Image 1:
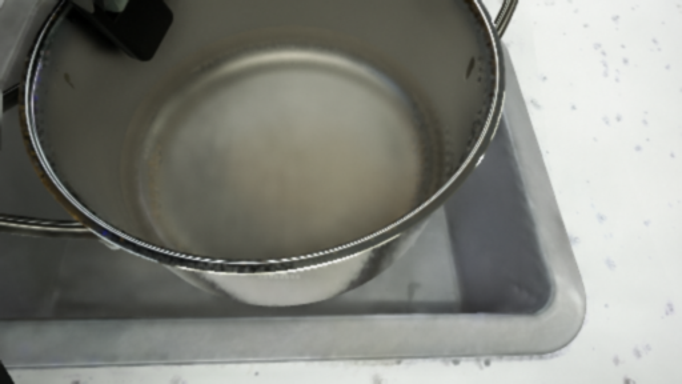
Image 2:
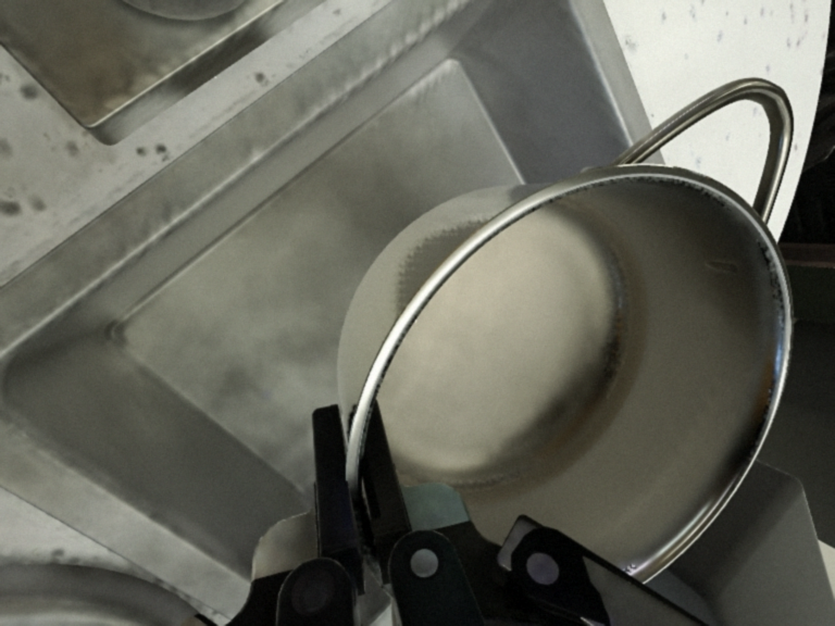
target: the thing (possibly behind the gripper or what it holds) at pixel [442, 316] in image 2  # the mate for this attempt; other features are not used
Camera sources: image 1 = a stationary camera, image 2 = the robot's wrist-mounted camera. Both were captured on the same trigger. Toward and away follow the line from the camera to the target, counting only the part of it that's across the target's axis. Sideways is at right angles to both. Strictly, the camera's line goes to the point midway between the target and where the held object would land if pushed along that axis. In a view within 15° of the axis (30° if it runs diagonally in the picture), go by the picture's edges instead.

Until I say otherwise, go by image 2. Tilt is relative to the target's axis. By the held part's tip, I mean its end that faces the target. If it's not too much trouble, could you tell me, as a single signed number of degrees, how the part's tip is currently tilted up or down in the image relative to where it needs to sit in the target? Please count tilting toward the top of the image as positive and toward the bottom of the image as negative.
+8°

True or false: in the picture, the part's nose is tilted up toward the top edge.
True

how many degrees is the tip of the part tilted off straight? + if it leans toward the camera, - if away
-2°

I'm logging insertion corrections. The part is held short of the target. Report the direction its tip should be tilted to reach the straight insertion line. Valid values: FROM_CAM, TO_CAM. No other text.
TO_CAM

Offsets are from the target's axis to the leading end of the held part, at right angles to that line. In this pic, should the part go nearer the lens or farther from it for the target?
Nearer

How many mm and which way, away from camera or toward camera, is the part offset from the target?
20 mm away from the camera.

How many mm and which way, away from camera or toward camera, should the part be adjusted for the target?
20 mm toward the camera.

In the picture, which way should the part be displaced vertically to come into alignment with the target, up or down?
Up
